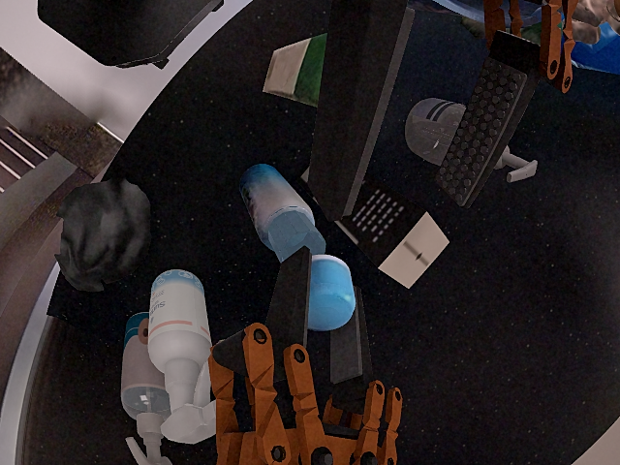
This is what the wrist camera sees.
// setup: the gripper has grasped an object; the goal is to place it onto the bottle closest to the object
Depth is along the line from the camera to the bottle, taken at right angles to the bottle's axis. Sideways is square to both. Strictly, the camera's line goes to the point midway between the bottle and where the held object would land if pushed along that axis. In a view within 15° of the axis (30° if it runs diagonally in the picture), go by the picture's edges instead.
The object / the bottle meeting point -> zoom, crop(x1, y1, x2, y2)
crop(240, 230, 370, 360)
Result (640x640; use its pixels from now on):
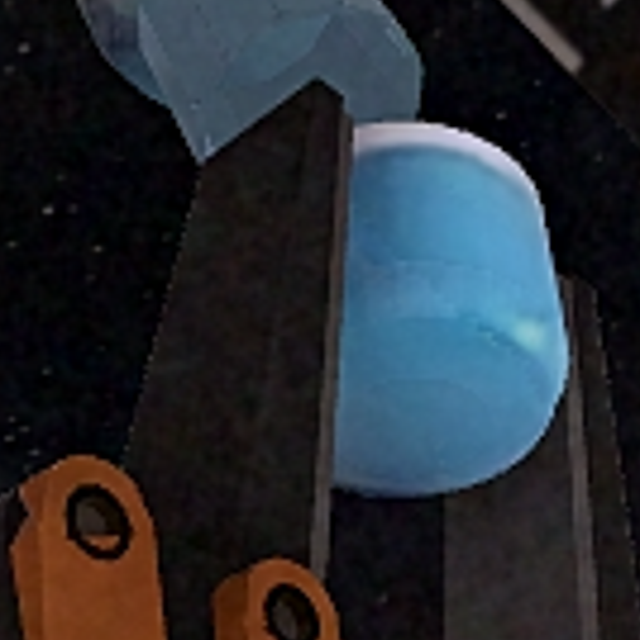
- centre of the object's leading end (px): (396, 237)
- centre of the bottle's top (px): (311, 111)
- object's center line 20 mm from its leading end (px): (404, 349)
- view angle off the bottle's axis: 41°
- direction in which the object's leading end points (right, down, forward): [-0.02, -0.55, 0.83]
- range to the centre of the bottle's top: 18.0 cm
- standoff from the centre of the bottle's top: 15.3 mm
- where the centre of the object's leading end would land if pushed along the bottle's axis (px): (351, 169)
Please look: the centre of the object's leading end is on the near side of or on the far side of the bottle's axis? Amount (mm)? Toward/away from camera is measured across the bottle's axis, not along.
13.1 mm to the far side
